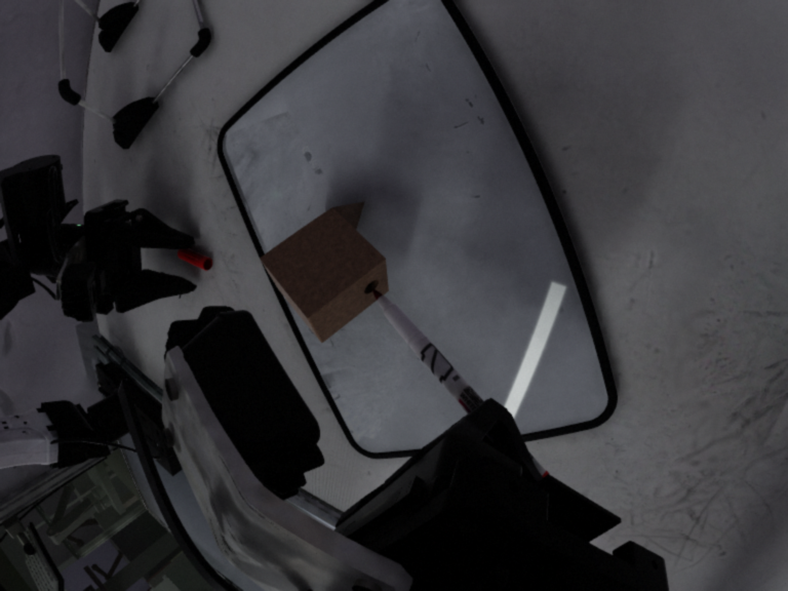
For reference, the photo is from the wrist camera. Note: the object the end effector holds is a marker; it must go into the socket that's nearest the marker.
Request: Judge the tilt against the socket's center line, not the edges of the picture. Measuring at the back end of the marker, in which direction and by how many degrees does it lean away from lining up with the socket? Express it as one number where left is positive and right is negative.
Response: +3°
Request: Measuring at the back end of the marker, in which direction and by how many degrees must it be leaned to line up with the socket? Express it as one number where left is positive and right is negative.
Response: -3°
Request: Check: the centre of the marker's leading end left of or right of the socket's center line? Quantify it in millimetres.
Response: 0 mm
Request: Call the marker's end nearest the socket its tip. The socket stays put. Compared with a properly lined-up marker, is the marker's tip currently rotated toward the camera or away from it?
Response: The tip is rotated 5° away from the camera.
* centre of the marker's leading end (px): (373, 290)
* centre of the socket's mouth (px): (371, 286)
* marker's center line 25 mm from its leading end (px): (403, 324)
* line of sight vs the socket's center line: 65°
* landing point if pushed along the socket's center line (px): (371, 287)
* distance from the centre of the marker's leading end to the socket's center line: 1 mm
